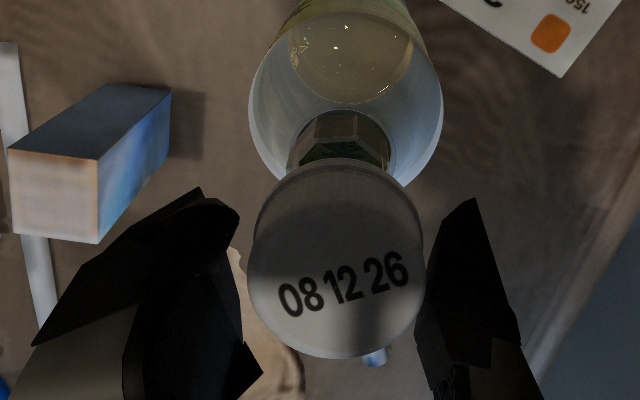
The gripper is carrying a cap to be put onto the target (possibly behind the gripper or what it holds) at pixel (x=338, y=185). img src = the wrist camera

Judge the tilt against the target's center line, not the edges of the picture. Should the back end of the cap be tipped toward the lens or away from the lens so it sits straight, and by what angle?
Away from the lens, 3°
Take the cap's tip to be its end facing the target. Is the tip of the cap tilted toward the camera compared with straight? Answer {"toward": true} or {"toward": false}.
{"toward": false}
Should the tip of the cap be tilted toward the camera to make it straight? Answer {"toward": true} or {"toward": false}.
{"toward": true}
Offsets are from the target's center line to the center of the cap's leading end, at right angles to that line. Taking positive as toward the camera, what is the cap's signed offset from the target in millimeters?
+3.1 mm
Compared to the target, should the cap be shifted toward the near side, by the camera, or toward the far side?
Toward the far side, 3.1 mm.
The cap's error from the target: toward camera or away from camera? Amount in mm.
Toward camera, 3.1 mm.
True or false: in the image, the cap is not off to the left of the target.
True
